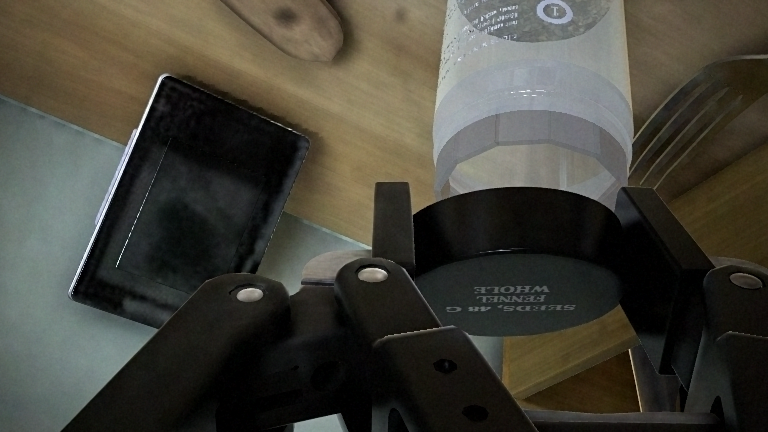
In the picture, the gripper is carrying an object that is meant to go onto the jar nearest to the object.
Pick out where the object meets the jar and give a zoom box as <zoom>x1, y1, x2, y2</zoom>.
<zoom>320, 52, 700, 432</zoom>
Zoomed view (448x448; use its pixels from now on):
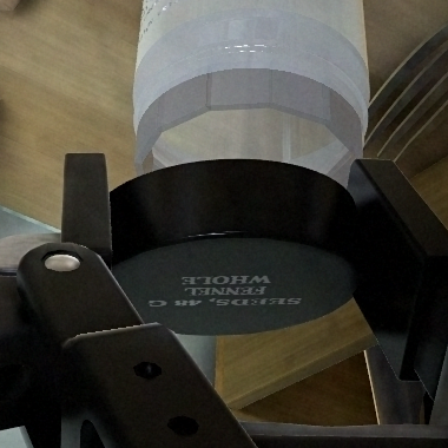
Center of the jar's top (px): (247, 176)
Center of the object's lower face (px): (220, 223)
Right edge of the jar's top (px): (363, 179)
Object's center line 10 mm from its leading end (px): (223, 274)
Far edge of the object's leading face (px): (218, 274)
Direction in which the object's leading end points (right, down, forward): [0.01, -0.89, 0.46]
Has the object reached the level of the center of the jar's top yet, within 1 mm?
No
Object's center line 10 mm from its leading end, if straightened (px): (218, 270)
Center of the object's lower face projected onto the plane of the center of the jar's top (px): (221, 184)
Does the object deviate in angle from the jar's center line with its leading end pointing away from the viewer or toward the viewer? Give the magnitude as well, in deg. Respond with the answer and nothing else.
8° toward
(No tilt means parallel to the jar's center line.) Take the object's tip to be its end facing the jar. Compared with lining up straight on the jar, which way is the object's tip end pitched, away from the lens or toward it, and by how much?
Toward the lens, 8°
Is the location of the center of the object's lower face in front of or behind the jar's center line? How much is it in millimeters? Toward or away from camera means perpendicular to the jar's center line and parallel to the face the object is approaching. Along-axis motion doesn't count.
2.4 mm behind
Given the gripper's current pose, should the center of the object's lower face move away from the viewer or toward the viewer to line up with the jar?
Toward
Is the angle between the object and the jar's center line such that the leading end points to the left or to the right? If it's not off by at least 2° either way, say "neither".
Left
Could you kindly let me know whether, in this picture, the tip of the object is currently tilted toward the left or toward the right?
The tip is tilted toward the left.
